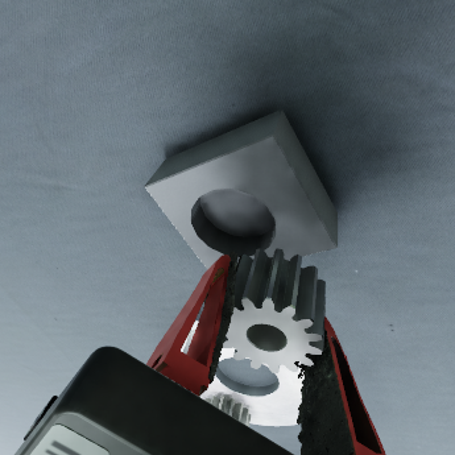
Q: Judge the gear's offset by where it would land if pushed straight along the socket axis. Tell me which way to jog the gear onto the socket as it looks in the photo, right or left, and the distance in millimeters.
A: Left, 26.8 millimeters

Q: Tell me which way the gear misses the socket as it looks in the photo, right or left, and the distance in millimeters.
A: Right, 26.8 millimeters
